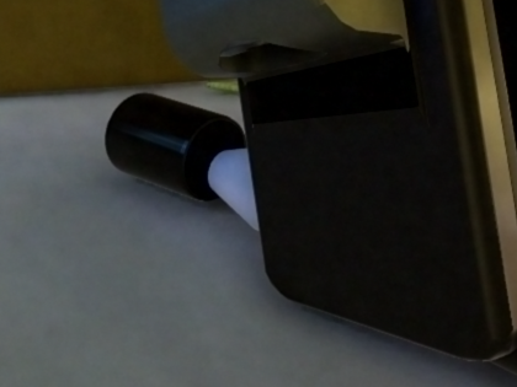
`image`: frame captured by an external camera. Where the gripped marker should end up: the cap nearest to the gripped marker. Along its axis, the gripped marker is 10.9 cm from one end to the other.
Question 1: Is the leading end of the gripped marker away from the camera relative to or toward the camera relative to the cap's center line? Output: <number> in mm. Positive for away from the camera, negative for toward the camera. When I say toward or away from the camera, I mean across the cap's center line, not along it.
1.4
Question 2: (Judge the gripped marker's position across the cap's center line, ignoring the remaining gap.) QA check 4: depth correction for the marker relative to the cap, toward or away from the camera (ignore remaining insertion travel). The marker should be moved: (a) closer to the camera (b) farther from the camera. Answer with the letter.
a
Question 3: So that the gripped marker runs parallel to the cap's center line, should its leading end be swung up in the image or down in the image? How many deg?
up, 1 degree
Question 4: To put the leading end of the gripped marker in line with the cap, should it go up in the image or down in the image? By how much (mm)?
up, 1.5 mm
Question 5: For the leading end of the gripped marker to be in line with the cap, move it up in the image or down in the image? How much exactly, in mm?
up, 1.5 mm
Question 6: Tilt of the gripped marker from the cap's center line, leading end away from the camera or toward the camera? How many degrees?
0 degrees
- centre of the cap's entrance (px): (215,159)
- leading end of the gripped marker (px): (224,171)
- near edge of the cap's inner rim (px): (187,149)
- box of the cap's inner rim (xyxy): [184, 120, 244, 197]
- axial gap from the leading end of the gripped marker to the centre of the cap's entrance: 1.6 mm
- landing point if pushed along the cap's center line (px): (217,169)
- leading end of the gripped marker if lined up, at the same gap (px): (222,162)
